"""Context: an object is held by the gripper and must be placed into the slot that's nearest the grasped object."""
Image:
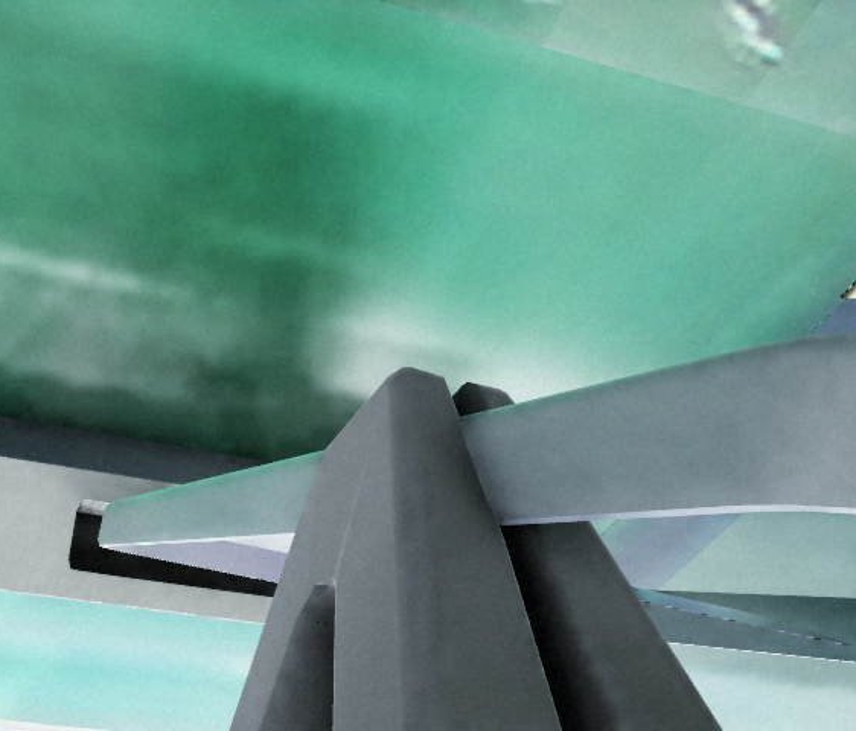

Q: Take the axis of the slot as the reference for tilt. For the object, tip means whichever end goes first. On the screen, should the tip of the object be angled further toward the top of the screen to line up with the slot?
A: No

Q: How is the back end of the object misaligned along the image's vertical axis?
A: Tilted down

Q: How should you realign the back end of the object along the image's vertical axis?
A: Tilt it up

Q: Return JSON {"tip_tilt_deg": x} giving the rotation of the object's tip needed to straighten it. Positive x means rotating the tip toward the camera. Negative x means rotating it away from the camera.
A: {"tip_tilt_deg": -4}

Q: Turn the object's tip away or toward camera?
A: away

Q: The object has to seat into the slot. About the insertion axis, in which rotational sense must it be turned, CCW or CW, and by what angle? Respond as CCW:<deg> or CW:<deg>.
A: CCW:3

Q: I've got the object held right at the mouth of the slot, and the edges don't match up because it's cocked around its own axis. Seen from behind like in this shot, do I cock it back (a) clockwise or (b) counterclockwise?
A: b

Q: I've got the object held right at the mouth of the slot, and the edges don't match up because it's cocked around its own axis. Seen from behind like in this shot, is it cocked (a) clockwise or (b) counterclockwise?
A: a
